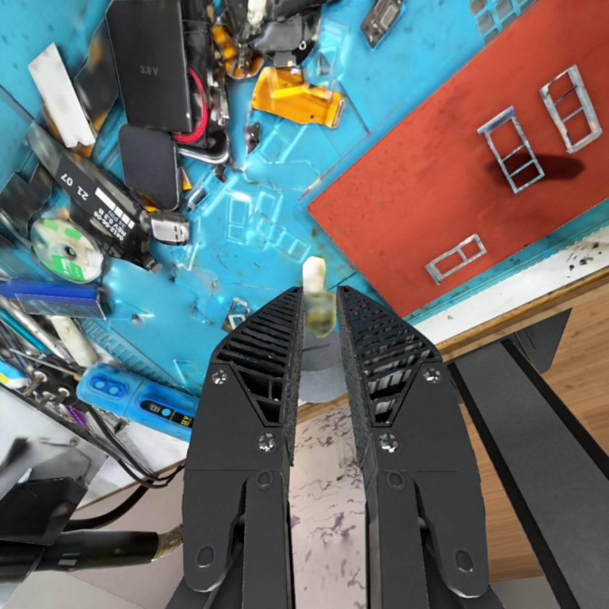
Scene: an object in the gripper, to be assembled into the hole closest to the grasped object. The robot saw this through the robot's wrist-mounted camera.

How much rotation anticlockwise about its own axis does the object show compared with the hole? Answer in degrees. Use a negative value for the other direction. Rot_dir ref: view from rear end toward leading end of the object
-8
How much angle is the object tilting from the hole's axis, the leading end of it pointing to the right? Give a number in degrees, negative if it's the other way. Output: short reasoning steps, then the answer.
Leading end at (322, 337)
30 mm back along its center line: (314, 287)
If it were straight, that would be at (314, 284)
The difference has a component of 0.8 px to the left
At about 2.23 px/mm, that's 0.8 / 2.23 = 0.4 mm
Its rear end leans asin(0.4 / 30) = 1° that way, so its leading end points to the right
Answer: 1
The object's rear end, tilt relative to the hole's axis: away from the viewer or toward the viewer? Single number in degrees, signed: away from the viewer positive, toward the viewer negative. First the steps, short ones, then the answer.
Leading end at (322, 337)
30 mm back along its center line: (314, 287)
If it were straight, that would be at (314, 284)
The difference has a component of 3.2 px toward the viewer
At about 0.96 px/mm, that's 3.2 / 0.96 = 3.3 mm
Its rear end leans asin(3.3 / 30) = 6° that way, so its leading end points away from the viewer
Answer: -6
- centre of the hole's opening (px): (315, 347)
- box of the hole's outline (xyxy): [299, 343, 330, 352]
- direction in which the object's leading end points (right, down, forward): [0.15, 0.80, 0.58]
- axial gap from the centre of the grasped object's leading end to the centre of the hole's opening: 6.0 mm
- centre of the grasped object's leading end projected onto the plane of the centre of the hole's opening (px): (323, 346)
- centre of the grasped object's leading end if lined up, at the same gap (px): (313, 338)
